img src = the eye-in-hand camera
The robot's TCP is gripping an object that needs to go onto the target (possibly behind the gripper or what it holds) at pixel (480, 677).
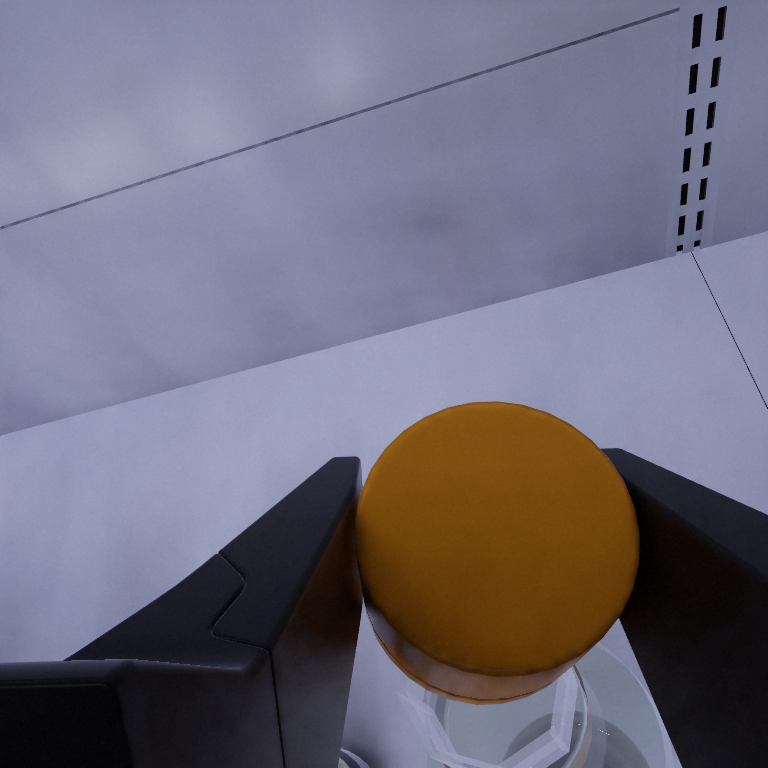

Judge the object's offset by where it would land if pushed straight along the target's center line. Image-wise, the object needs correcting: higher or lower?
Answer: Lower
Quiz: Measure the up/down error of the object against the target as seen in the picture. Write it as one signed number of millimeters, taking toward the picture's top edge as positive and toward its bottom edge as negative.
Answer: +9.6 mm
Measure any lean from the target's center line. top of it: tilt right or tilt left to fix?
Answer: left
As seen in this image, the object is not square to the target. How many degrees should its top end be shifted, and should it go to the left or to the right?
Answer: 14 degrees, to the left
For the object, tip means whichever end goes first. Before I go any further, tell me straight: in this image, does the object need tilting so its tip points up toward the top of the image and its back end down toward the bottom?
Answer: No
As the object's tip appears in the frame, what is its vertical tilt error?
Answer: Tip tilted up
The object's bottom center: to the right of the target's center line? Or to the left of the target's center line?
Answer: Right
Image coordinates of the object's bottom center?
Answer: x=478, y=580
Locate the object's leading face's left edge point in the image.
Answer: x=362, y=583
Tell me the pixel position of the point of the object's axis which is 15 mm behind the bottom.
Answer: x=488, y=551
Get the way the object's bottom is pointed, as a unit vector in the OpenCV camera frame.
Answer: [0.03, 0.48, 0.88]
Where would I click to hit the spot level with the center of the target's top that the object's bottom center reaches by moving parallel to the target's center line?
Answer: x=498, y=615
